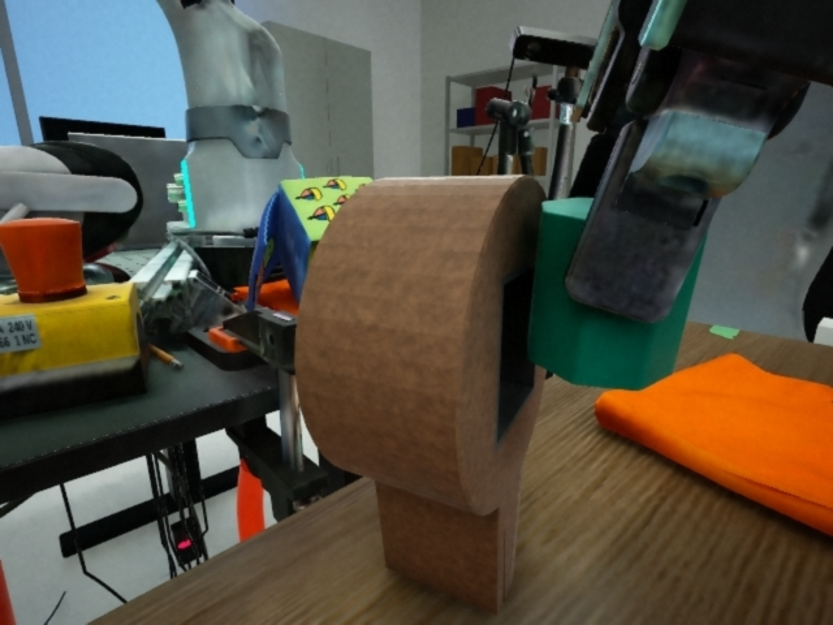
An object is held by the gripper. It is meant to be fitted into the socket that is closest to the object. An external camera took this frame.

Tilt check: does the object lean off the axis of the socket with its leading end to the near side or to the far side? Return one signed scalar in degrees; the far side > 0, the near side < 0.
-15
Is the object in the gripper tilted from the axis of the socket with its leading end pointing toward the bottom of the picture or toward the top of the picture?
down
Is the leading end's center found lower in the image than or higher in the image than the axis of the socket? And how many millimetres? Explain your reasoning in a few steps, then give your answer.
Leading end at (534,281), socket at (521,345)
Gap along the axis ≈ 4.1 mm
Pushed straight in, it lands at (519,280)
Its miss has a component of 64.3 px toward the top of the picture
Scale that way ≈ 3.45 px/mm
Offset = 64.3 / 3.45 = 18.6 mm
Answer: 18.6 mm higher
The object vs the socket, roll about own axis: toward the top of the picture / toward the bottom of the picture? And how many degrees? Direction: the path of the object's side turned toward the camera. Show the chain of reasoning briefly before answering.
Across its leading end, its midline runs from (527,347) to (542,205)
Matched to the socket, that would run from (527,351) to (542,205)
So it's rolled about 7° toward the bottom of the picture
Answer: 7° down
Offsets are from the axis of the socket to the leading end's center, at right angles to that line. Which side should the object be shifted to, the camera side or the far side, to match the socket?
The far side, 10.7 mm.
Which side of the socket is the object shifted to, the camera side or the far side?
The camera side, 10.7 mm.
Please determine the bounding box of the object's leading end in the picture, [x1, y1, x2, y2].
[527, 200, 543, 362]
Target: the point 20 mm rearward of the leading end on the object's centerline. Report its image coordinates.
(611,286)
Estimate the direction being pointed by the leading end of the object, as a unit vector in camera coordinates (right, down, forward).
[-0.98, -0.08, 0.20]
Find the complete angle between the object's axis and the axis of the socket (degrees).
15
